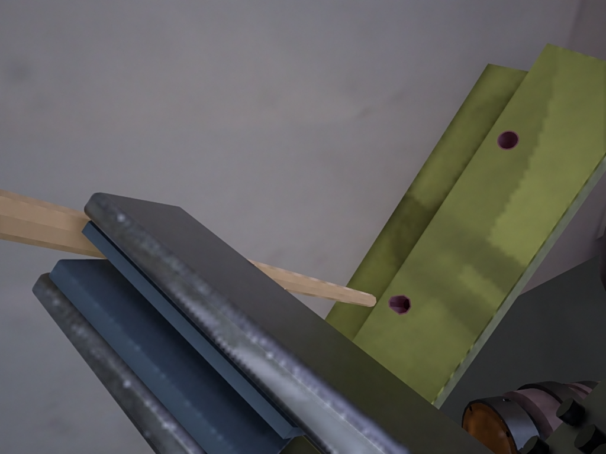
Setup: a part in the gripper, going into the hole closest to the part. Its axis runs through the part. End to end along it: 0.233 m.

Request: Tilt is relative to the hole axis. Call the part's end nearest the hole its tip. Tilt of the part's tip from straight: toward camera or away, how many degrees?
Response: Toward, 3°

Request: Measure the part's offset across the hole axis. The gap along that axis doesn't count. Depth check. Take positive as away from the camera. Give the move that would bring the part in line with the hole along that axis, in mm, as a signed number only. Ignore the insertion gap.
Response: -5.0

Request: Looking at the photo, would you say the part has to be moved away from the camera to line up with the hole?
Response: No

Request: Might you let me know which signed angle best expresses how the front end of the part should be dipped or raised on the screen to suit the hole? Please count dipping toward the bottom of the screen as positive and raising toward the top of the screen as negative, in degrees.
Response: -3°

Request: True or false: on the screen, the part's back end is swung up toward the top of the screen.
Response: True

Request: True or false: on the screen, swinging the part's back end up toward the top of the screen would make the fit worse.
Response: True
